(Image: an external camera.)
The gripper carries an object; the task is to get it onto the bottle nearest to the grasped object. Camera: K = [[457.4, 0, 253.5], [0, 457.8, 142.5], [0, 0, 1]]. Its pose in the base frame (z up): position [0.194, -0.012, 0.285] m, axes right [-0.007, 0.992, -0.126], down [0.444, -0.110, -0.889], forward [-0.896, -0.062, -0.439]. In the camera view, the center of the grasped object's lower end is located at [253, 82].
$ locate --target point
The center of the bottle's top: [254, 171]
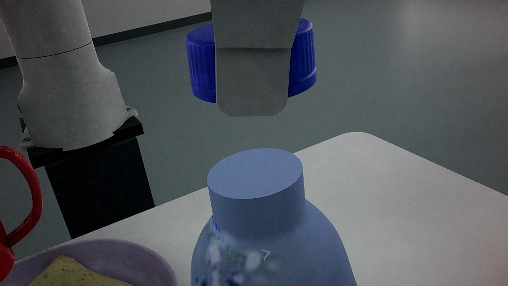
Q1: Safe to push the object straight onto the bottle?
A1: No. Tilt the object's back end 2° left, pivoting on its bottom. Move the object 4 mm left. Then push it straight on.
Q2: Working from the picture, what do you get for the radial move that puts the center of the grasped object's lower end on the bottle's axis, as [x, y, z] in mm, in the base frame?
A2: [0.5, -3.8, 0.0]
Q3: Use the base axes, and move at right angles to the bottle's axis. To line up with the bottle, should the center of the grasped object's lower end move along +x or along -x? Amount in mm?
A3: +x, 1 mm
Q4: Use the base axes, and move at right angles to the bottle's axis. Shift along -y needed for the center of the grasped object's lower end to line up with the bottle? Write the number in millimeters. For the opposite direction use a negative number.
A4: 4
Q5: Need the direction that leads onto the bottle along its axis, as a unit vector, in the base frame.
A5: [0.00, 0.00, -1.00]
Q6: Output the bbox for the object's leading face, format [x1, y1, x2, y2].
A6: [191, 64, 316, 105]
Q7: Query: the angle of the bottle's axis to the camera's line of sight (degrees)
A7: 60°
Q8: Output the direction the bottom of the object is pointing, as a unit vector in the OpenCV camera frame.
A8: [0.09, 0.90, 0.43]
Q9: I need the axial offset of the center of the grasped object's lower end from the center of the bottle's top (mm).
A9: 32 mm
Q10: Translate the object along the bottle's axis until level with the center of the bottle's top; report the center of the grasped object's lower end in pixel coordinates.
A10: [265, 169]
